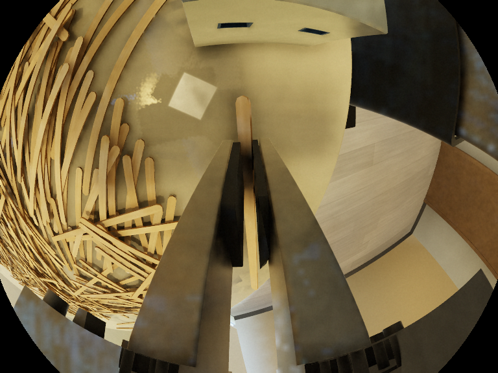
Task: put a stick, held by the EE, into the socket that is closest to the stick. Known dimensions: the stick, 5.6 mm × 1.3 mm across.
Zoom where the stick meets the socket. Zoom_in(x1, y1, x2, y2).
zoom_in(140, 0, 320, 180)
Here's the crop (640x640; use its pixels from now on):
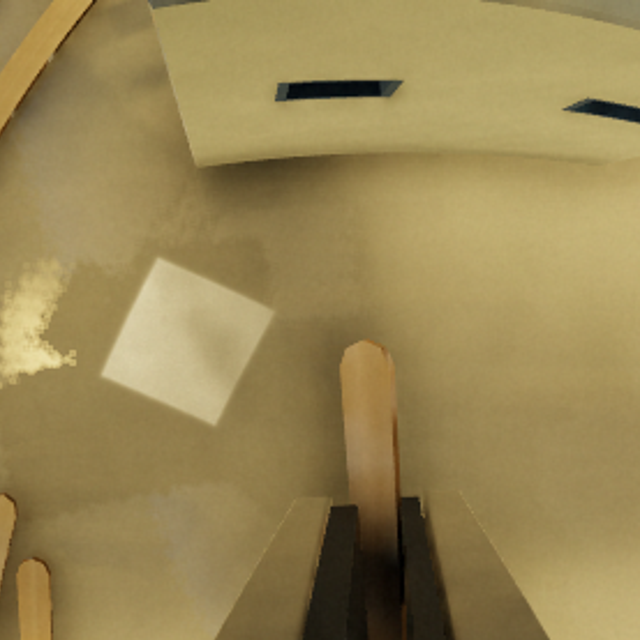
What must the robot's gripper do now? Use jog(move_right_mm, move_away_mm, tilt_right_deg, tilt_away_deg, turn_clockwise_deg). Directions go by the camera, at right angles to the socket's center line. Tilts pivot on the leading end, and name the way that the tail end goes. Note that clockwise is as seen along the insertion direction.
jog(-0.9, -0.9, 1, 1, 38)
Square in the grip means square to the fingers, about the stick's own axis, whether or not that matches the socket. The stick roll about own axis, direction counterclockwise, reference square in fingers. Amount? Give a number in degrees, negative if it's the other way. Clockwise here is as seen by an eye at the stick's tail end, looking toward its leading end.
27
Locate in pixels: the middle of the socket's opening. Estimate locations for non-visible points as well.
x=337, y=89
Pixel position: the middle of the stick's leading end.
x=365, y=339
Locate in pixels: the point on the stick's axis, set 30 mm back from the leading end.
x=381, y=600
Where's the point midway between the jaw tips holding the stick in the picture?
x=382, y=591
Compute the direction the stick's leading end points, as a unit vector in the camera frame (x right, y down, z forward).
[-0.05, -0.85, -0.53]
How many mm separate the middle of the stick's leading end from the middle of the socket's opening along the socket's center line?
26.9 mm
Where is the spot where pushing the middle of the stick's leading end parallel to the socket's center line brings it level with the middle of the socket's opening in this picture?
x=347, y=91
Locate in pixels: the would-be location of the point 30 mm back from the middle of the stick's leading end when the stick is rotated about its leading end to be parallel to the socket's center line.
x=383, y=599
